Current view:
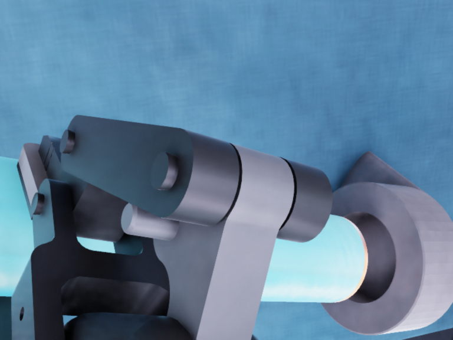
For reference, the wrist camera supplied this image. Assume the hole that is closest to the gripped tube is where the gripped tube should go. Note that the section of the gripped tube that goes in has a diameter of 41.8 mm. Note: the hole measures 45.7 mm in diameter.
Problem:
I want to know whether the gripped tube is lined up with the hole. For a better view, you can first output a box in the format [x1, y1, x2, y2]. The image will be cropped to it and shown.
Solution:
[220, 140, 420, 340]
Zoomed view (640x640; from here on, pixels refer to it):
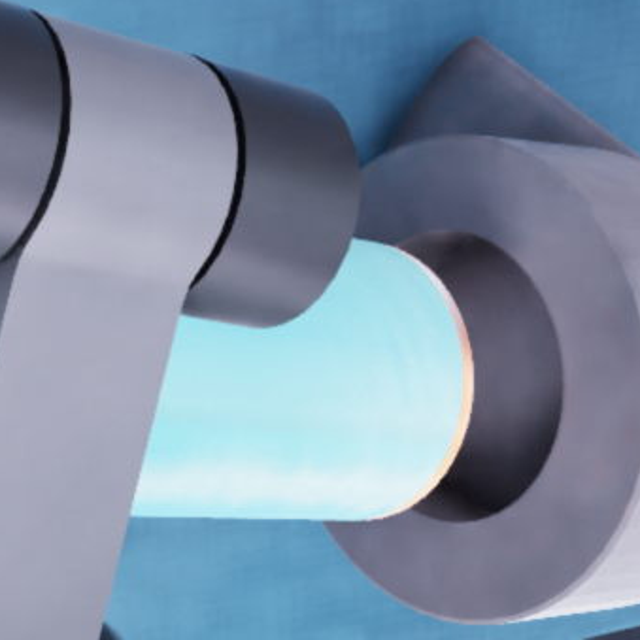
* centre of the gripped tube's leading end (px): (361, 379)
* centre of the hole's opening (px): (443, 374)
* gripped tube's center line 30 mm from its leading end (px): (224, 365)
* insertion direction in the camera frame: [0.82, 0.08, 0.56]
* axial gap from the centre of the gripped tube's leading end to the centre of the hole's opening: 18.3 mm
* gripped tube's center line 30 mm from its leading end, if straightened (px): (212, 381)
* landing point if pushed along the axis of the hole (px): (443, 378)
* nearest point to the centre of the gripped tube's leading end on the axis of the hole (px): (362, 375)
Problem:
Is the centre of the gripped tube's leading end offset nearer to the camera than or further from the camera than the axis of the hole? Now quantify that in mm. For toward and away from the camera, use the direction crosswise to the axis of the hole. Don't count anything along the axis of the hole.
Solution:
further, 0.2 mm
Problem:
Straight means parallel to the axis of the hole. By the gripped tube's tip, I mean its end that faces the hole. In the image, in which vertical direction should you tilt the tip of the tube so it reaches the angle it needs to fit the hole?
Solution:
Up
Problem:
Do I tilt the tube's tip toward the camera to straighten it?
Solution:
Yes.
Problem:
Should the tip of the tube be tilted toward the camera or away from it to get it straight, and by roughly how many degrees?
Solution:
Toward the camera, 5°
